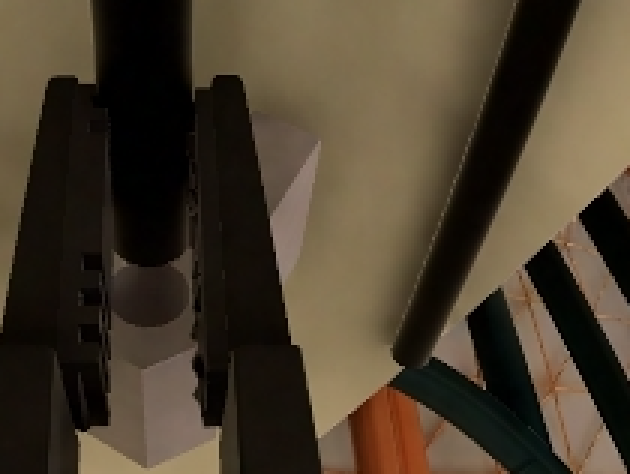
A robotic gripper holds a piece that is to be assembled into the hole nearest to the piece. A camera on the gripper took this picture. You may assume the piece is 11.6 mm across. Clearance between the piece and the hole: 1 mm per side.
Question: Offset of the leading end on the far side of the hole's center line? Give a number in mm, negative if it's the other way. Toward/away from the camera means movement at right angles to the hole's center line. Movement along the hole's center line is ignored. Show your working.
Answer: Leading end at [150, 235], hole at [148, 292]
Gap along the axis ≈ 19.5 mm
Pushed straight in, it lands at [152, 313]
Its miss has a component of 21.1 px towards the camera
Scale that way ≈ 5.11 px/mm
Offset = 21.1 / 5.11 = 4.1 mm
=> -4.1
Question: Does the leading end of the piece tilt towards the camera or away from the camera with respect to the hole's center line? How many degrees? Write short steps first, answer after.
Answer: Leading end at [150, 235]
30 mm back along its center line: [143, 64]
If it were straight, that would be at [146, 69]
The difference has a component of 5.6 px away from the camera
At about 5.44 px/mm, that's 5.6 / 5.44 = 1.0 mm
Its tail end leans asin(1.0 / 30) = 2° that way, so its leading end points towards the camera
=> 2 degrees towards
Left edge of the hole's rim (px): [106, 293]
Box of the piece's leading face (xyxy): [109, 206, 190, 267]
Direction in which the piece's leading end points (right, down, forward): [0.00, 0.65, 0.76]
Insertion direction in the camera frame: [-0.01, 0.63, 0.78]
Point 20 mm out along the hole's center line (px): [146, 211]
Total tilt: 2 degrees
